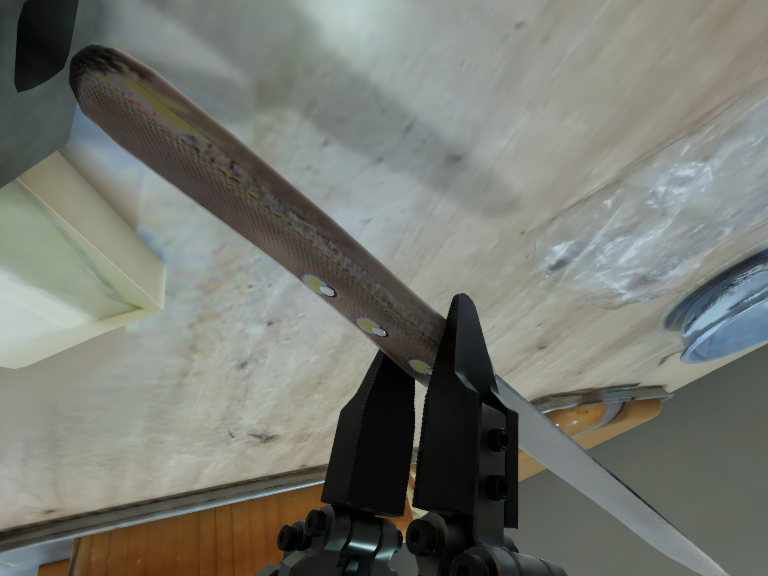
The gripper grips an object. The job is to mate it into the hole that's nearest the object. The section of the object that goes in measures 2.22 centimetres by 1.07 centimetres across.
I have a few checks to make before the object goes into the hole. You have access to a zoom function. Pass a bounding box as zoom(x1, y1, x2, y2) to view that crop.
zoom(0, 0, 430, 430)
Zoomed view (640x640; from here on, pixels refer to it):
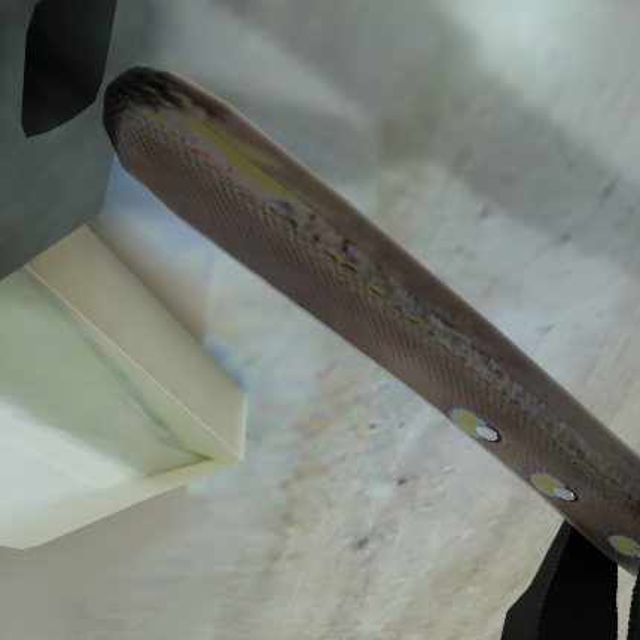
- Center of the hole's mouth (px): [69, 60]
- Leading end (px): [120, 98]
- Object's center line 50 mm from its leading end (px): [409, 331]
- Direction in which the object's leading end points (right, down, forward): [-0.71, -0.59, -0.37]
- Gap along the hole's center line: 5.4 mm
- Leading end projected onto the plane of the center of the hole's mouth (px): [82, 67]
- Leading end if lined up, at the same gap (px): [108, 92]
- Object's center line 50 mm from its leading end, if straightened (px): [406, 334]
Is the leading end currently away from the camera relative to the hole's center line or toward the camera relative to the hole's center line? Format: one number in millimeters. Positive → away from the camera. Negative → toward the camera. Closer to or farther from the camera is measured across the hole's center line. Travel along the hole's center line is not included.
3.8
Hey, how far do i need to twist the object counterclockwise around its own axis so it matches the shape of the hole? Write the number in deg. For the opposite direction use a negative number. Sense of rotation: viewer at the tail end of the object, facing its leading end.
-8
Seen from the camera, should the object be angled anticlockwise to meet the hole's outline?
No
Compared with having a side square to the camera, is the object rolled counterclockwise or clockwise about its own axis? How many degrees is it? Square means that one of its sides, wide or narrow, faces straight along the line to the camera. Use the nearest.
Clockwise, 31°
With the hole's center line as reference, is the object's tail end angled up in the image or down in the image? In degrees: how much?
Up, 1°
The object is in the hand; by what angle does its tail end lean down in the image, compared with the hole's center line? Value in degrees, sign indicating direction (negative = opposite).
-1
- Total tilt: 1°
